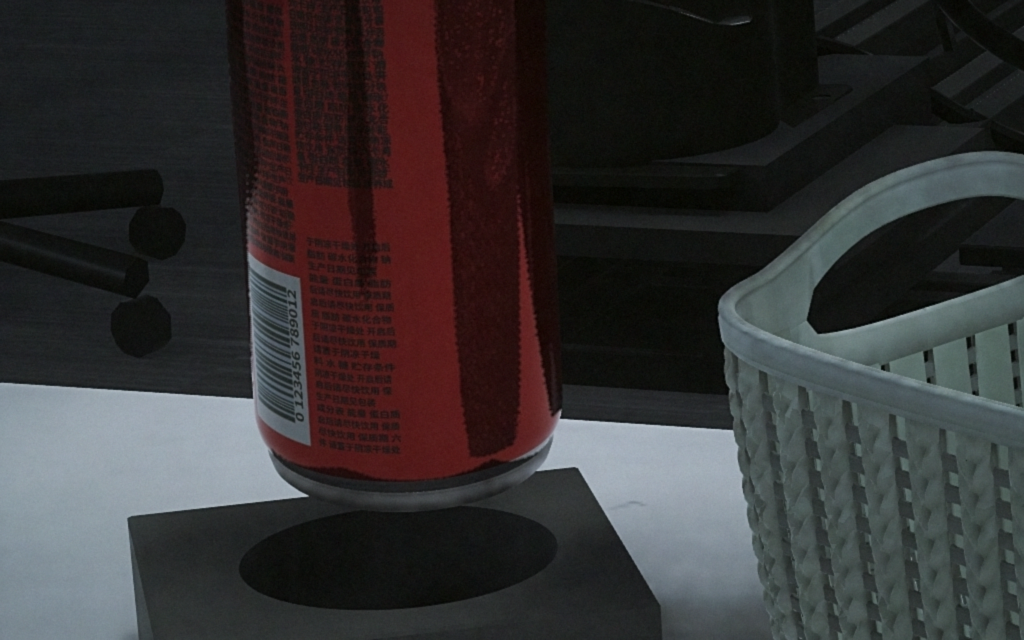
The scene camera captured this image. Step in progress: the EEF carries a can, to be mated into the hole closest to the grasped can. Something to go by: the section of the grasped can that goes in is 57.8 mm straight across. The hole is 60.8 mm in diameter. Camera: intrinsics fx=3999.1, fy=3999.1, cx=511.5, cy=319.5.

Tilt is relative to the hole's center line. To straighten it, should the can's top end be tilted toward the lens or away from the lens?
Away from the lens, 8 degrees.
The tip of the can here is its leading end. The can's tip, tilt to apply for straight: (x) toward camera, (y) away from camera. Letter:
x
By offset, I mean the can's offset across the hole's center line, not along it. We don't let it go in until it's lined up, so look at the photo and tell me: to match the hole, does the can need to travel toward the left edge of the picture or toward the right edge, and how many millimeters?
Toward the left edge, 4 mm
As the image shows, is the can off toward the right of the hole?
Yes
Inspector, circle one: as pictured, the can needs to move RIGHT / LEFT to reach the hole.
Left
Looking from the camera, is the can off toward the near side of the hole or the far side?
Near side
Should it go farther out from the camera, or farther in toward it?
Farther out from the camera, 2 mm.
